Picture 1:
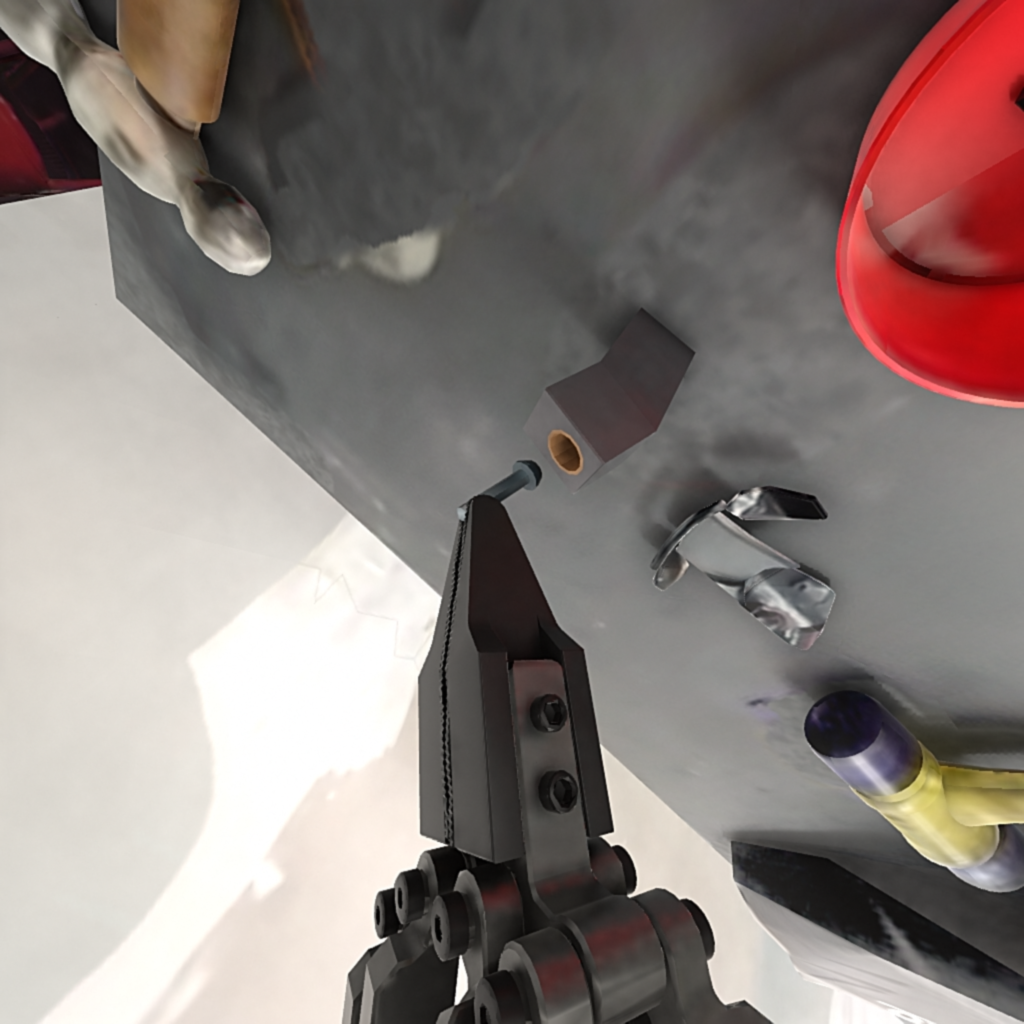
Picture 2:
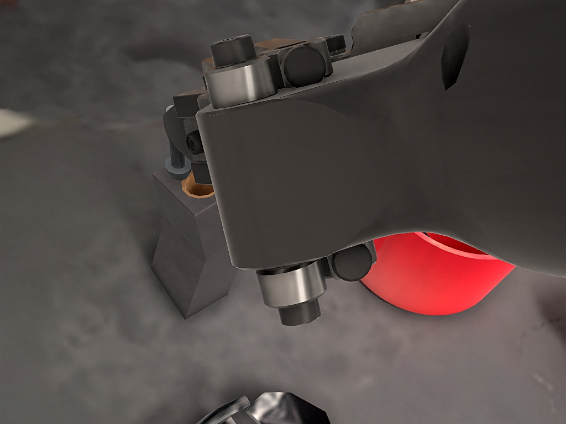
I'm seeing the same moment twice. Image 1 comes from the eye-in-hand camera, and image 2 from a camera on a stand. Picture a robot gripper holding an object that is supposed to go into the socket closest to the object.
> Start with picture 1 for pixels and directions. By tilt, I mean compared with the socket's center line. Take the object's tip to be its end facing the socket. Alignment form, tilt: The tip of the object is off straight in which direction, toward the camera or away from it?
The tip is off straight by 7° away from the camera.

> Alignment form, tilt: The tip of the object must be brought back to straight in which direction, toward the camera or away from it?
The tip must be brought back 7° toward the camera.

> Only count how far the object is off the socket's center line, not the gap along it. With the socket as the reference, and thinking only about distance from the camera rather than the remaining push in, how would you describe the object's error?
Further from the camera than the target
